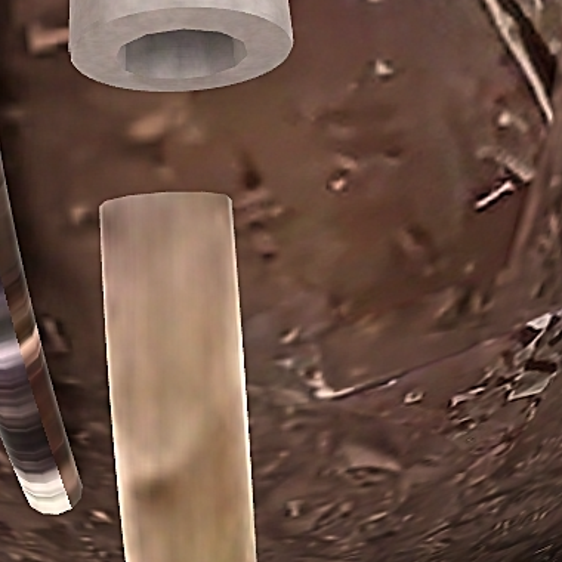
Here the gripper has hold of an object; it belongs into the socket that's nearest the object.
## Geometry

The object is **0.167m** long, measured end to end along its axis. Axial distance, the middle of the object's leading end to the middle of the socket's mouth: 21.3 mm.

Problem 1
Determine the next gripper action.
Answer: Move the object 3.3 mm right and 1.0 mm towards the camera. Then guide it straight in.

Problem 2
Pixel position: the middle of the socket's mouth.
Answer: (181, 56)

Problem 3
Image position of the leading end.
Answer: (165, 203)

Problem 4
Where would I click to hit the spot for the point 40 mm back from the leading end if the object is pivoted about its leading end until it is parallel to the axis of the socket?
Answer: (182, 481)

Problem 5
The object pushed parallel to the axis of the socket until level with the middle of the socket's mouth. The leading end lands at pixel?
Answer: (159, 60)
